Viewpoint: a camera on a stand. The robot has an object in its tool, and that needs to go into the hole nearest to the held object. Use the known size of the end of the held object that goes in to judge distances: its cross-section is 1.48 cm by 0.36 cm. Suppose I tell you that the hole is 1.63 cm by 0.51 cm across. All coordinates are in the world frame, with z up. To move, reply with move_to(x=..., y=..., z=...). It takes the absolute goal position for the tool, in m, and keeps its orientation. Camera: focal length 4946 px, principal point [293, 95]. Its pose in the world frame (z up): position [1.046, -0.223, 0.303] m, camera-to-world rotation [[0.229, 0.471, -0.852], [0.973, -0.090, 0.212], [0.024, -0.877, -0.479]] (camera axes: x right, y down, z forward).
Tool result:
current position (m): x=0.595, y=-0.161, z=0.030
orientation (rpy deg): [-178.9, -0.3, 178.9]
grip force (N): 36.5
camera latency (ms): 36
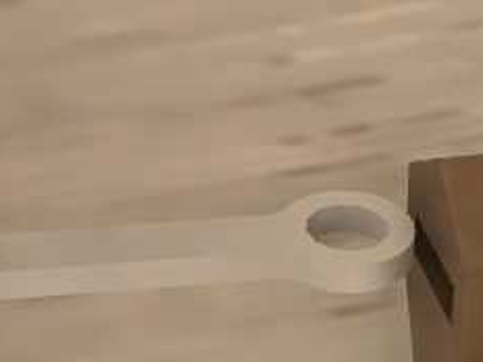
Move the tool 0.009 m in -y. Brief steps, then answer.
Now at x=0.595, y=-0.161, z=0.030
Move by x=0.000, y=-0.009, z=0.000
x: 0.595 + 0.000 = 0.595
y: -0.161 - 0.009 = -0.170
z: 0.030 + 0.000 = 0.030
Final answer: move_to(x=0.595, y=-0.170, z=0.030)

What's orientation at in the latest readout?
[-178.9, -0.3, 178.9]
